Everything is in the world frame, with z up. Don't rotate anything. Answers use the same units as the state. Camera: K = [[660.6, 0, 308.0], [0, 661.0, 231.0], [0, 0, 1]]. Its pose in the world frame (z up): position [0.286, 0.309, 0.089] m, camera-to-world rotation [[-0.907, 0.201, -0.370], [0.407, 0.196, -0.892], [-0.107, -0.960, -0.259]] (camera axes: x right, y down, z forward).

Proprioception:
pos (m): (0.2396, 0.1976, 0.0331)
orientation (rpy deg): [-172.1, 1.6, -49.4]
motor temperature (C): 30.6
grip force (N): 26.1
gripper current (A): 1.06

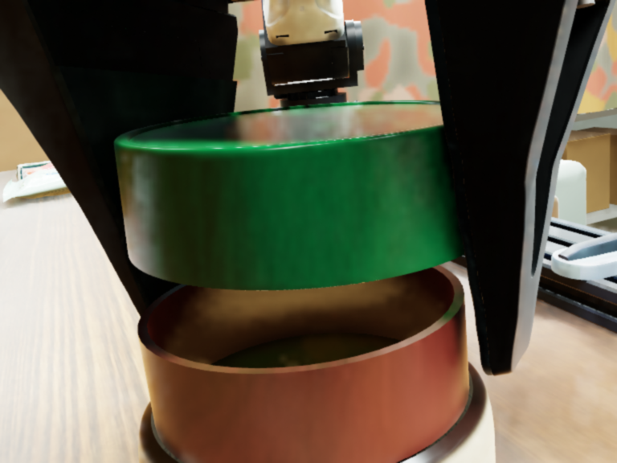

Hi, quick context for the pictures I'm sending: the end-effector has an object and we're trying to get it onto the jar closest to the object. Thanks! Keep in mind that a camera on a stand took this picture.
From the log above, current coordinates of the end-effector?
(0.2396, 0.1976, 0.0331)
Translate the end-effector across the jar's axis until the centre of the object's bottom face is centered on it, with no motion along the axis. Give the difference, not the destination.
(0.0055, 0.0050, 0.0000)
